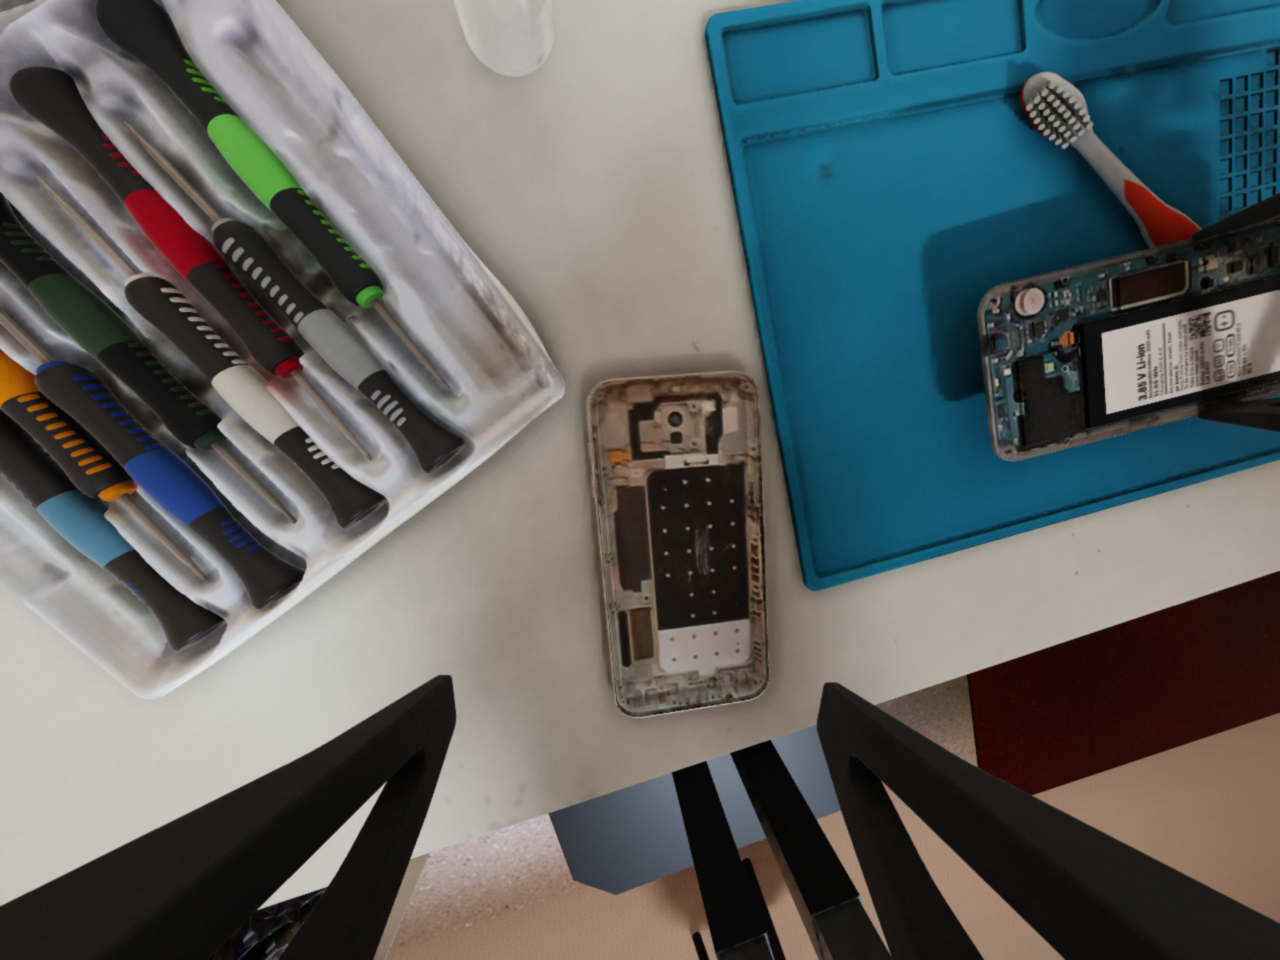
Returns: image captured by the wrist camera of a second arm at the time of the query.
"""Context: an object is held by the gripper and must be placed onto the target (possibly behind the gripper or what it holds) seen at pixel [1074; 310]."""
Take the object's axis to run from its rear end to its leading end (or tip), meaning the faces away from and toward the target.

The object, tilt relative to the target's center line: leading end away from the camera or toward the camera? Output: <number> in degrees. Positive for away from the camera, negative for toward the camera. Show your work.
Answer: If it were straight, the object would be seen about 57° from end-on
It's seen about 54° from end-on
Its rear end leans 57 - 54 = 3° toward the camera, so its leading end points away from the camera
So: 3
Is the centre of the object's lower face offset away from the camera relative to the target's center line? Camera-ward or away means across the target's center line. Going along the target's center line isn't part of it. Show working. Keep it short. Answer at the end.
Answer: Leading end at (1152, 339), target at (1074, 310)
Gap along the axis ≈ 24.6 mm
Pushed straight on, it lands at (1082, 349)
Its miss has a component of 7.4 px away from the camera
Scale that way ≈ 1.97 px/mm
Offset = 7.4 / 1.97 = 3.8 mm
So: Yes
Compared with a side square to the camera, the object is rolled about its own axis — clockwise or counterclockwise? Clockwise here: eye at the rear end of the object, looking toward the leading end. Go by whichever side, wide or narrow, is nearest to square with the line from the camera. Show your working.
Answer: Across its leading end, its midline runs from (1149, 248) to (1156, 424)
Square to the camera, that would run from (1157, 247) to (1149, 426)
So it's rolled about 5° counterclockwise
So: Counterclockwise
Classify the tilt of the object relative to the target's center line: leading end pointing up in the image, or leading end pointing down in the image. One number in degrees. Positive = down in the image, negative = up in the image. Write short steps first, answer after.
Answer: Leading end at (1152, 339)
10 mm back along its center line: (1186, 334)
If it were straight, that would be at (1187, 334)
The difference has a component of 0.0 px up in the image
At about 2.72 px/mm, that's 0.0 / 2.72 = 0.0 mm
Its rear end leans asin(0.0 / 10) = 0° that way
So: 0
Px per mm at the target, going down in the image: 2.3
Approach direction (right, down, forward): [-0.12, -0.14, 0.98]
